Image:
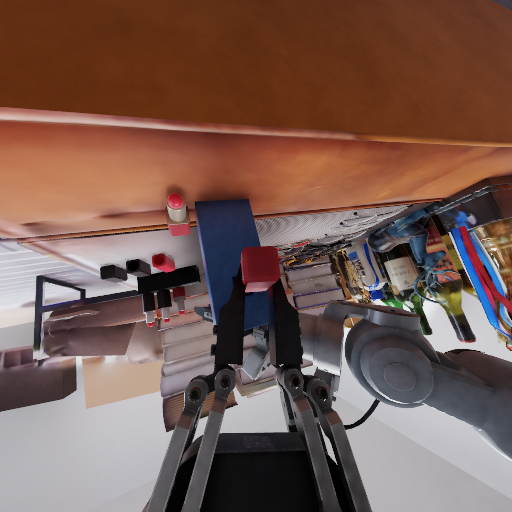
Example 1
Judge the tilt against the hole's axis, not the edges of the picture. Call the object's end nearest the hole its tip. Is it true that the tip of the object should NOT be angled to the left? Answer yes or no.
no
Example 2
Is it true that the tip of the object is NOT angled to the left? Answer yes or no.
yes
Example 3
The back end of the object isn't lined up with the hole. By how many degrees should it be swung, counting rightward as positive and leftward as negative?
+10.8°
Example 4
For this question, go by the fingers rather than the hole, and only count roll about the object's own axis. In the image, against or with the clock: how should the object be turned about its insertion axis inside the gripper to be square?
with the clock
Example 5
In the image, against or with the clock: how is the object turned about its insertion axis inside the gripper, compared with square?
against the clock
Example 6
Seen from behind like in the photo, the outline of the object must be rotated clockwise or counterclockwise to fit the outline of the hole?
counterclockwise
